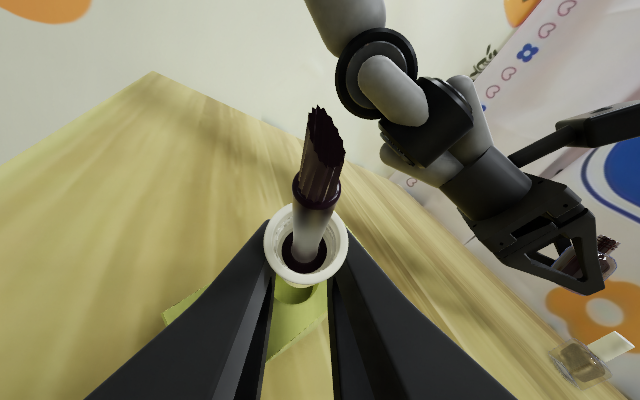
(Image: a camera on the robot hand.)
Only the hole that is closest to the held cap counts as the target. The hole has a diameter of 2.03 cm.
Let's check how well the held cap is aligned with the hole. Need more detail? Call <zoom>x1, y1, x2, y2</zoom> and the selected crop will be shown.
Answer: <zoom>200, 150, 400, 350</zoom>
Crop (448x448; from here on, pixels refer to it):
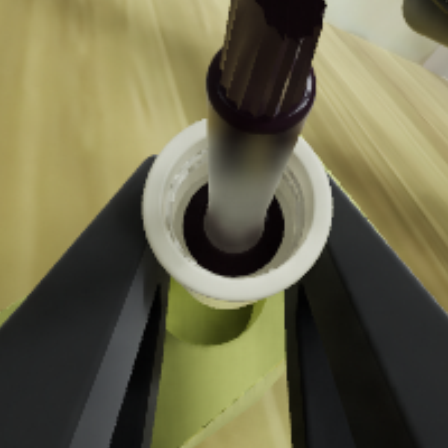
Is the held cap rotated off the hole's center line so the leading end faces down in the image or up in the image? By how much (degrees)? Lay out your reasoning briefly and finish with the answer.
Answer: Leading end at (227, 257)
50 mm back along its center line: (245, 171)
If it were straight, that would be at (281, 109)
The difference has a component of 61.9 px down in the image
At about 12.15 px/mm, that's 61.9 / 12.15 = 5.1 mm
Its back end leans asin(5.1 / 50) = 6° that way, so its leading end points up in the image
Answer: 6° up
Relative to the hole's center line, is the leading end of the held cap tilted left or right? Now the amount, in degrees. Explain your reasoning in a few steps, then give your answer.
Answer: Leading end at (227, 257)
50 mm back along its center line: (245, 171)
If it were straight, that would be at (281, 109)
The difference has a component of 35.6 px left
At about 13.32 px/mm, that's 35.6 / 13.32 = 2.7 mm
Its back end leans asin(2.7 / 50) = 3° that way, so its leading end points right
Answer: 3° right
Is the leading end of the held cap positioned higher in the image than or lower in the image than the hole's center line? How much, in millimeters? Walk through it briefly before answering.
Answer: Leading end at (227, 257), hole at (209, 281)
Gap along the axis ≈ 7.9 mm
Pushed straight in, it lands at (223, 267)
Its miss has a component of 14.4 px up in the image
Scale that way ≈ 5.95 px/mm
Offset = 14.4 / 5.95 = 2.4 mm
Answer: 2.4 mm higher
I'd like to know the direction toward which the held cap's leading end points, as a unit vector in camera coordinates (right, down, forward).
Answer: [-0.10, 0.38, 0.92]
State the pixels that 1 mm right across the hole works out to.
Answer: 5.8
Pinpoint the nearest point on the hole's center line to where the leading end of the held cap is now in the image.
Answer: (212, 272)
